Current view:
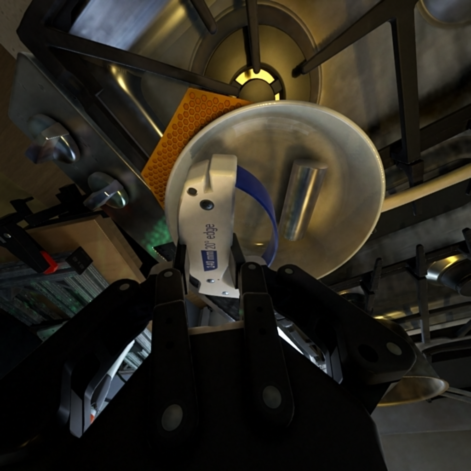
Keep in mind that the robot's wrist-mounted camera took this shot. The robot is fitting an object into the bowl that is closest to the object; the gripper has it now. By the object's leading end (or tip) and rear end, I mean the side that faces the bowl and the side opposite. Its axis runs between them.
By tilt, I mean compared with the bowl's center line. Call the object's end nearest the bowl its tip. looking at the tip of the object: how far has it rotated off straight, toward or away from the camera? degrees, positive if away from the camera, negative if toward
-14.2°
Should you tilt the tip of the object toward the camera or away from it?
away
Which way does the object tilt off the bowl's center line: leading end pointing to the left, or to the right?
Right
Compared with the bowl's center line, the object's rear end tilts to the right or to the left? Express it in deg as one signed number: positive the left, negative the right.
2.3
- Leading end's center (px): (229, 241)
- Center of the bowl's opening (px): (269, 226)
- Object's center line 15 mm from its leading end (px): (228, 258)
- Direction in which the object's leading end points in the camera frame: [0.03, -0.78, 0.63]
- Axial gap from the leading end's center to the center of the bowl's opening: 20.5 mm
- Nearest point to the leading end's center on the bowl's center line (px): (273, 241)
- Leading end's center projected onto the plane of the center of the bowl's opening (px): (230, 226)
